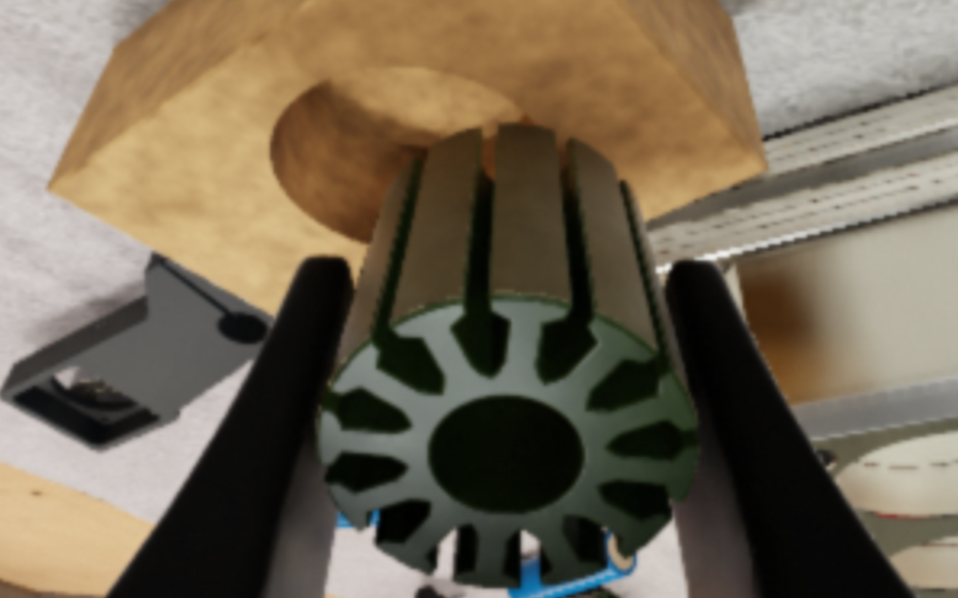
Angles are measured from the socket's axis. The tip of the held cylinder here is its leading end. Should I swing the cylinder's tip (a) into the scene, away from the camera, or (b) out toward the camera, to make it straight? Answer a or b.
b

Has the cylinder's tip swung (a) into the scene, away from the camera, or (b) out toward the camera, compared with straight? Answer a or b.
a

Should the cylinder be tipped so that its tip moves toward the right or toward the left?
Its tip should move toward the left.

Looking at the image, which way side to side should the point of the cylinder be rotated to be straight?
Left

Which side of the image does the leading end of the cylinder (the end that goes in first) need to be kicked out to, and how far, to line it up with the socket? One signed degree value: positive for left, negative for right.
1.6°

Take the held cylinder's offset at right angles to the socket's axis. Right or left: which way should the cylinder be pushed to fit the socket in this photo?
It should be pushed to the left.

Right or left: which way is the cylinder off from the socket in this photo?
It's off to the right.

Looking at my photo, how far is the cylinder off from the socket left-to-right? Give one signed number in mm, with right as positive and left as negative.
+15.9 mm
